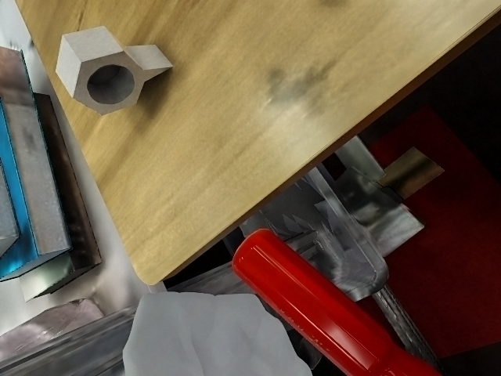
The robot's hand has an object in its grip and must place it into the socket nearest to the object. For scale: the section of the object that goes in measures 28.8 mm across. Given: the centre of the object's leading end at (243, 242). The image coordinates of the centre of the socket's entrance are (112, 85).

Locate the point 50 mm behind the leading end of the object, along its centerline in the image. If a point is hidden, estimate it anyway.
(319, 310)
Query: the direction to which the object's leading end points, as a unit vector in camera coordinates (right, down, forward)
[-0.75, -0.61, 0.25]
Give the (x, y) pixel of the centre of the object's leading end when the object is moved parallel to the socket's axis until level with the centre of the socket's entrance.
(130, 89)
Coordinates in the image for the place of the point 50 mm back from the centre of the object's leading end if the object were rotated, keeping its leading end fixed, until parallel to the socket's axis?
(304, 326)
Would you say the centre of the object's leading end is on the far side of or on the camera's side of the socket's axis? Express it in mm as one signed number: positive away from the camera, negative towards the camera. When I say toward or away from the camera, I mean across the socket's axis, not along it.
10
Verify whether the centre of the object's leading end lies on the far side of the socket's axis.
yes
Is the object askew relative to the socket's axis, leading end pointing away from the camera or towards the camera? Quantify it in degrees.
towards, 2°
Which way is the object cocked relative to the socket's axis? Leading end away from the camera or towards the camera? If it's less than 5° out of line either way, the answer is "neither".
neither
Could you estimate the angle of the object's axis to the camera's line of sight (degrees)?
81°
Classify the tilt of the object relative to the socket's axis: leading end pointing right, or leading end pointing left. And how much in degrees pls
left, 12°
